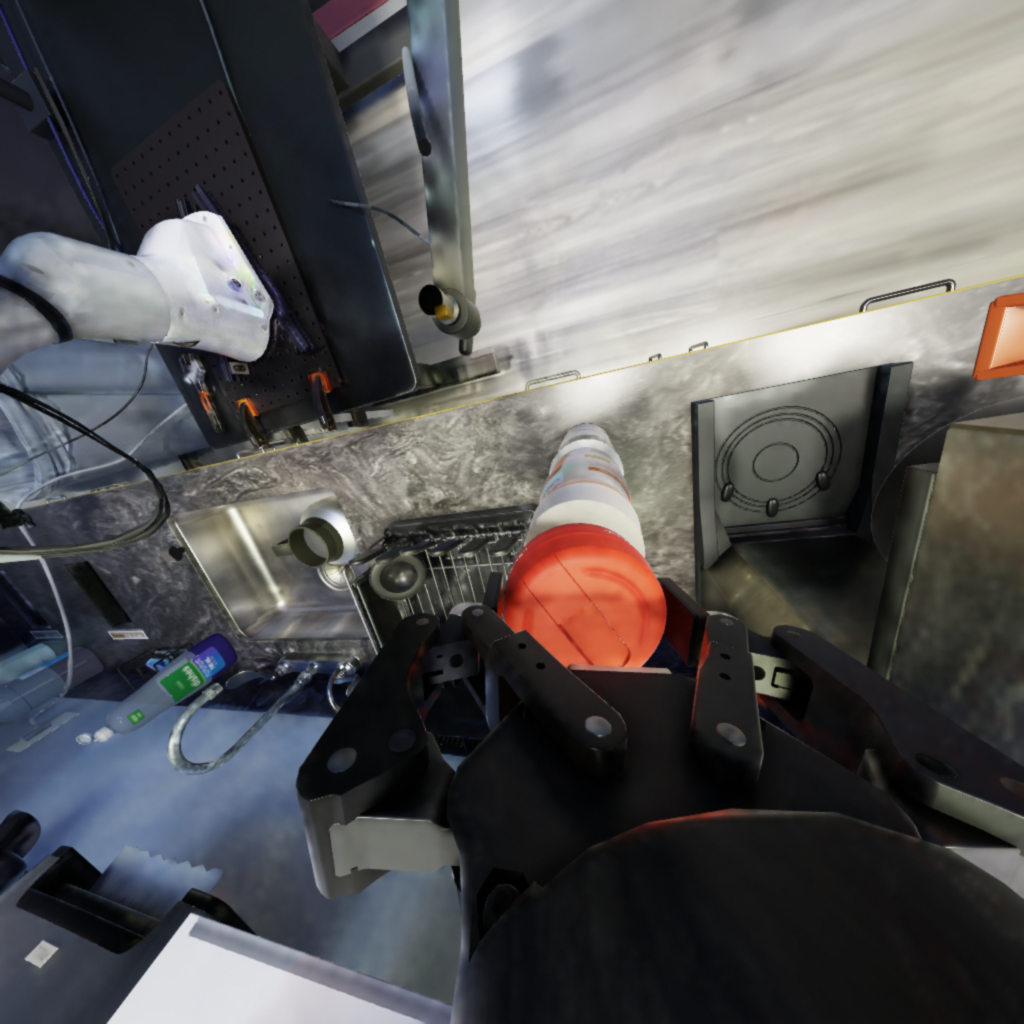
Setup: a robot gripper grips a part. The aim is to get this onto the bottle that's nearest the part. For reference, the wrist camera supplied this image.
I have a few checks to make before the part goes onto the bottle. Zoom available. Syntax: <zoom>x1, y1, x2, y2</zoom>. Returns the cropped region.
<zoom>460, 410, 690, 640</zoom>
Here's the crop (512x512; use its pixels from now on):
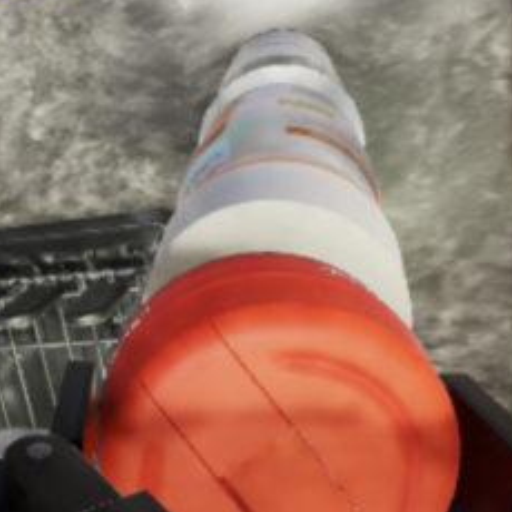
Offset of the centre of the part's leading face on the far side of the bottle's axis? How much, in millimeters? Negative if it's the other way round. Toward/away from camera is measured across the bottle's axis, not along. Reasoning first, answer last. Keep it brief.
Leading end at (255, 400), bottle at (269, 329)
Gap along the axis ≈ 12.1 mm
Pushed straight on, it lands at (257, 372)
Its miss has a component of 44.1 px away from the camera
Scale that way ≈ 3.44 px/mm
Offset = 44.1 / 3.44 = 12.8 mm
Answer: 12.8
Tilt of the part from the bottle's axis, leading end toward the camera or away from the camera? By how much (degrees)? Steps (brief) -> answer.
If it were straight, the part would be seen about 35° from end-on
It's seen about 31° from end-on
Its tail end leans 35 - 31 = 4° toward the camera, so its leading end points away from the camera
Answer: 4° away
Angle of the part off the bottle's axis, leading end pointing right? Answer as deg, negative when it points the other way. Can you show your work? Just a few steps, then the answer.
Leading end at (255, 400)
30 mm back along its center line: (280, 478)
If it were straight, that would be at (251, 487)
The difference has a component of 28.9 px right
At about 5.15 px/mm, that's 28.9 / 5.15 = 5.6 mm
Its tail end leans asin(5.6 / 30) = 11° that way, so its leading end points left
Answer: -11
